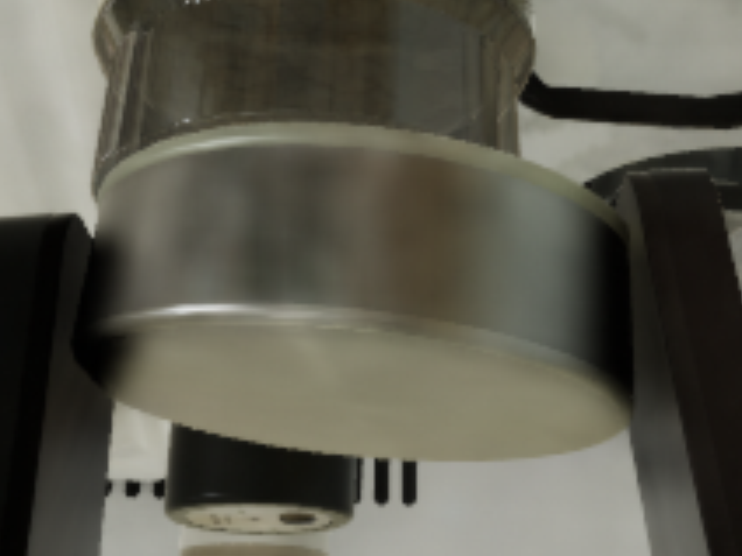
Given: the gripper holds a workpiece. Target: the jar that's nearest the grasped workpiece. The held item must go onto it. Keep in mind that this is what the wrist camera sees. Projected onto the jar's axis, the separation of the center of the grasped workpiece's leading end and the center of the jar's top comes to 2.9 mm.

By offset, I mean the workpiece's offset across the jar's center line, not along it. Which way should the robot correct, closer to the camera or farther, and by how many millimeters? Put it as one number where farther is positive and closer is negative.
+3 mm
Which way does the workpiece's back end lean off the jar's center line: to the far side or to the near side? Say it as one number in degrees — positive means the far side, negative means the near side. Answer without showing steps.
+1
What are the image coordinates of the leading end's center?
(363, 230)
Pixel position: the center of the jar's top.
(307, 208)
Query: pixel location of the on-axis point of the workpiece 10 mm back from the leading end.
(352, 354)
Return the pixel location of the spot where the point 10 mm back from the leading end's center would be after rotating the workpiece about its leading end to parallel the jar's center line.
(361, 354)
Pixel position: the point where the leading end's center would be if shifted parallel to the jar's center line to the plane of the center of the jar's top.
(364, 197)
